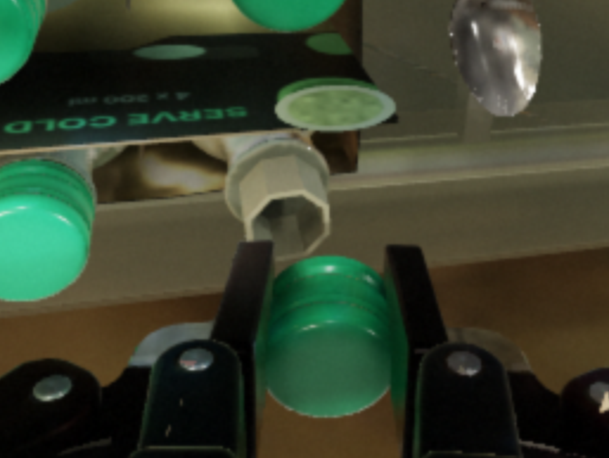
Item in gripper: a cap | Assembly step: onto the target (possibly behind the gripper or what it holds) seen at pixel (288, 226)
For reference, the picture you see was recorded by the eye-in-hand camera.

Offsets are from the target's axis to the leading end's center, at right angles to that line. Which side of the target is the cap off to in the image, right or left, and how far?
Right, 3.9 mm
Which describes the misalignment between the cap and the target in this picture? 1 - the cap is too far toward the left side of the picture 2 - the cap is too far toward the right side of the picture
2
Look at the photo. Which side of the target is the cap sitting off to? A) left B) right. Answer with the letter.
B
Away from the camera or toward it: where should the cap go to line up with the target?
Toward it
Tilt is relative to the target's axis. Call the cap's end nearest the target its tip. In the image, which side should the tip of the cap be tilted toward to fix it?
Left
